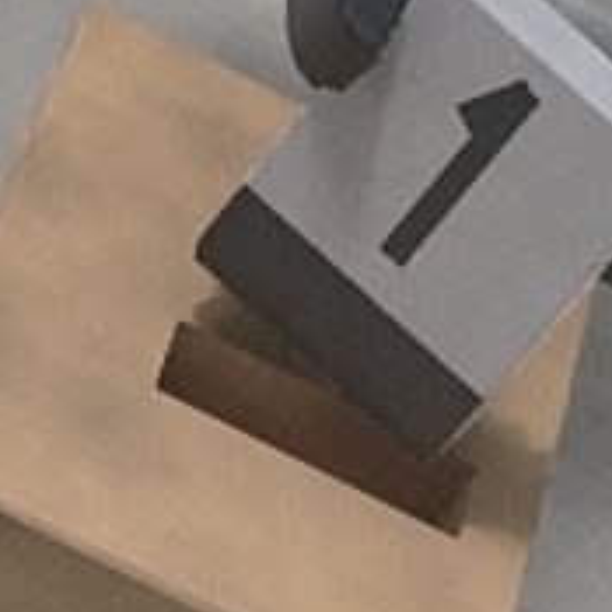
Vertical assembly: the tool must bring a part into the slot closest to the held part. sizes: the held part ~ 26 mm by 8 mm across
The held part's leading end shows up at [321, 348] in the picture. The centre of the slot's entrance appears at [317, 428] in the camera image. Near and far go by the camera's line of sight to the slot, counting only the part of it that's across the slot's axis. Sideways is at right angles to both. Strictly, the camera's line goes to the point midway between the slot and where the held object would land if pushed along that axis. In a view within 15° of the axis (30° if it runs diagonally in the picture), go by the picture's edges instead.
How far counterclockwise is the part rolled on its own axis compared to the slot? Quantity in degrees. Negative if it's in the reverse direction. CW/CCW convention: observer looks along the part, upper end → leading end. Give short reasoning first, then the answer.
Across its leading end, its midline runs from [204, 242] to [438, 455]
Matched to the slot, that would run from [190, 264] to [451, 432]
So it's rolled about 18° clockwise
So: -18
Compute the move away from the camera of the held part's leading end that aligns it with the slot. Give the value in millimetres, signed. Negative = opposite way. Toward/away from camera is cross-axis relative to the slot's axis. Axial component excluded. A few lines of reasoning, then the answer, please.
Leading end at [321, 348], slot at [317, 428]
Gap along the axis ≈ 3.9 mm
Pushed straight in, it lands at [300, 381]
Its miss has a component of 31.0 px away from the camera
Scale that way ≈ 7.59 px/mm
Offset = 31.0 / 7.59 = 4.1 mm
So: -4.1
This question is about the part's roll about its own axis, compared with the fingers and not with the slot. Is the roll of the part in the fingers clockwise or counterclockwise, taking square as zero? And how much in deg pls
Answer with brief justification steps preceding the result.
Across its leading end, its midline runs from [204, 242] to [438, 455]
Square in the fingers, that would run from [190, 262] to [450, 433]
So it's rolled about 17° clockwise
So: 17° clockwise
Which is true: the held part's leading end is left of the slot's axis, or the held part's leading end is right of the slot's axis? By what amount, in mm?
3.2 mm left
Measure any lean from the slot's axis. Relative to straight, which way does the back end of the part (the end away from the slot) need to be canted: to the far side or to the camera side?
Camera side
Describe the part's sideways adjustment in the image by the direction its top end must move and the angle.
Left, 6°
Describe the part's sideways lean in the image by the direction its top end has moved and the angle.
Right, 6°
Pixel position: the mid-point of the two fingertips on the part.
[489, 165]
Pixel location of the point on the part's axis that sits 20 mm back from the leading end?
[459, 181]
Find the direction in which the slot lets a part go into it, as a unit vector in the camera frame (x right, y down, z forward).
[-0.42, 0.70, 0.58]
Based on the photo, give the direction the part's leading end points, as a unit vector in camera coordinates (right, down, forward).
[-0.55, 0.68, 0.49]
